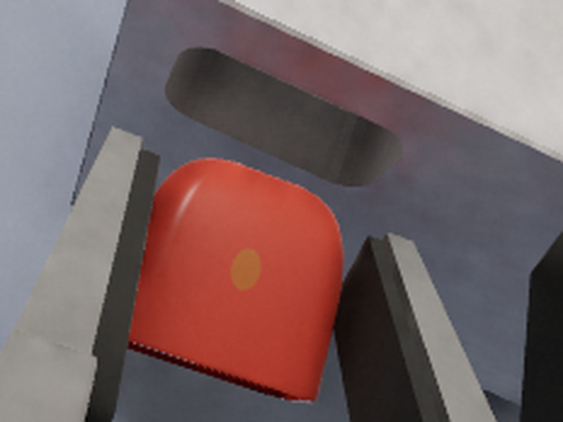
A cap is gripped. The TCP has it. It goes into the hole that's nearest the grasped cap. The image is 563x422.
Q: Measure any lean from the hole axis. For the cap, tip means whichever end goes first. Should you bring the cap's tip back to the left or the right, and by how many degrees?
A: The right, 4°
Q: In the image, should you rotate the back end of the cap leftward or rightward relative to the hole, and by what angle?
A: Leftward, 4°
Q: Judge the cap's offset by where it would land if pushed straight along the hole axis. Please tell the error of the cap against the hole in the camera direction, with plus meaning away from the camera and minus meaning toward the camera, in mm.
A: +4 mm
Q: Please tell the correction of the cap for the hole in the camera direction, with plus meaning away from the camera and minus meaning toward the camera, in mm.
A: -4 mm
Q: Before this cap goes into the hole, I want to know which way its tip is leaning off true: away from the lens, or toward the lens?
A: Toward the lens
